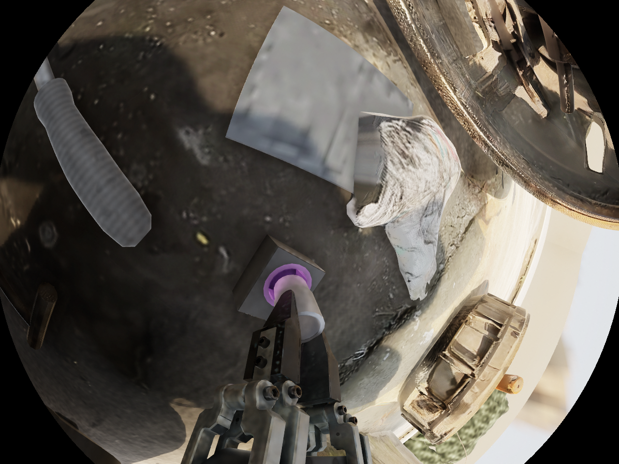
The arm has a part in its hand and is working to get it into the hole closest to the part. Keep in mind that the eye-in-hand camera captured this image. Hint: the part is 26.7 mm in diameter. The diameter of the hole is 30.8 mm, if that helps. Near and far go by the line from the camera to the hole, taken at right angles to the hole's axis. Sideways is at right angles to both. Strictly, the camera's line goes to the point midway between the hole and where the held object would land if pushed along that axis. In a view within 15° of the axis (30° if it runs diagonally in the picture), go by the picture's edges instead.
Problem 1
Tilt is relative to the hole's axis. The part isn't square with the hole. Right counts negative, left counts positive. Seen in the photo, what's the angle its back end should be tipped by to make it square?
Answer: -12°

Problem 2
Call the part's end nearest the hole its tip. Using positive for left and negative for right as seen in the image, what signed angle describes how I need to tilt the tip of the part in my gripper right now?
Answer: 12°

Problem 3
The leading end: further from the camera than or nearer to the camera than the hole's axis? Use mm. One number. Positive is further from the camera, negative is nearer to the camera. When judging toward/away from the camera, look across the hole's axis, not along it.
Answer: -3.0

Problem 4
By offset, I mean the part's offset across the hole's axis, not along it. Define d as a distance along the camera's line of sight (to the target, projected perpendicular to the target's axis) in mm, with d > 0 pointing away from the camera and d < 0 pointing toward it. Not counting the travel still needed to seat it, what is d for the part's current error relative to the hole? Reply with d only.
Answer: -3.0
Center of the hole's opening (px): (288, 287)
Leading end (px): (290, 288)
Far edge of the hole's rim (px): (297, 299)
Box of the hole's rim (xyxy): [268, 268, 307, 304]
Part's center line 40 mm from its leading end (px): (302, 328)
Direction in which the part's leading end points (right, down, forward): [-0.24, -0.36, 0.90]
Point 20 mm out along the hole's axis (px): (298, 301)
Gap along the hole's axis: 6.9 mm
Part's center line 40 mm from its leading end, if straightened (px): (315, 322)
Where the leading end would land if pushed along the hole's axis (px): (287, 284)
